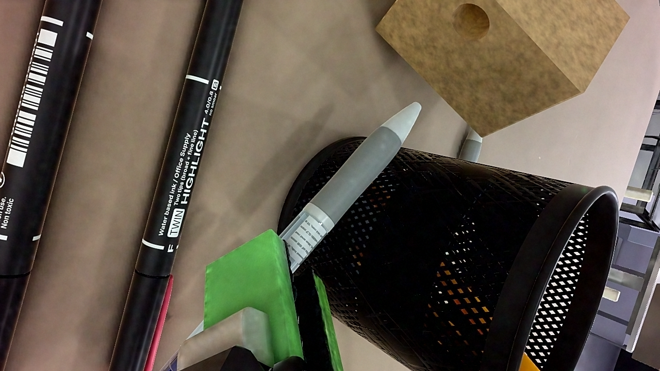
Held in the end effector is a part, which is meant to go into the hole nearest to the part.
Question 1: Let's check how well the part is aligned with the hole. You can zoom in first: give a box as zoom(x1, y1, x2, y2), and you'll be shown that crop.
zoom(270, 0, 560, 290)
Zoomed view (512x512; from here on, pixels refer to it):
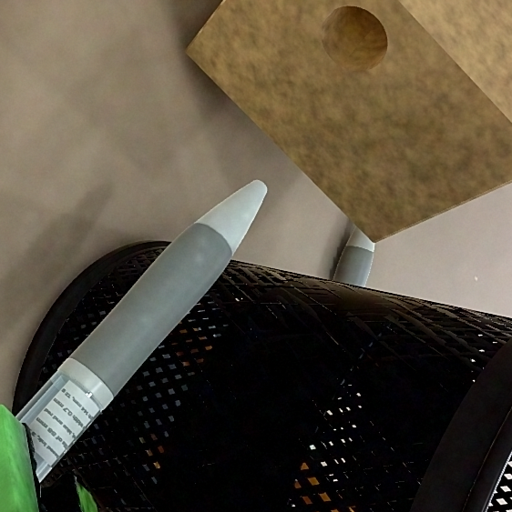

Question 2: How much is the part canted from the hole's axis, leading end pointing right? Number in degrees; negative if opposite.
1

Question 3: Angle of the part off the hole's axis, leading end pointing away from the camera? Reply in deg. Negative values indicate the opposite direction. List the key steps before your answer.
If it were straight, the part would be seen about 53° from end-on
It's seen about 59° from end-on
Its tail end leans 59 - 53 = 6° away from the camera, so its leading end points toward the camera
So: -6

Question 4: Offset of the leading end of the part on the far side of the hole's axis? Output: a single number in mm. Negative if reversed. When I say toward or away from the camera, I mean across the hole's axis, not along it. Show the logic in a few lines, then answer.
Leading end at [260, 185], hole at [353, 39]
Gap along the axis ≈ 35.1 mm
Pushed straight in, it lands at [349, 79]
Its miss has a component of 33.6 px away from the camera
Scale that way ≈ 4.08 px/mm
Offset = 33.6 / 4.08 = 8.2 mm
So: 8.2

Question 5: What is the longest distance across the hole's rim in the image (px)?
71

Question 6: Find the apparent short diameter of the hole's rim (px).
61

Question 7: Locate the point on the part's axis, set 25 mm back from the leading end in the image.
[180, 276]

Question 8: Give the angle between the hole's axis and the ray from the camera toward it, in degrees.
41

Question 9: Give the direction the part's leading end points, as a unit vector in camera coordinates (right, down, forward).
[0.65, -0.72, 0.25]

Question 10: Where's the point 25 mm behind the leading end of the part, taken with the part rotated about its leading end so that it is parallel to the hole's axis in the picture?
[186, 274]
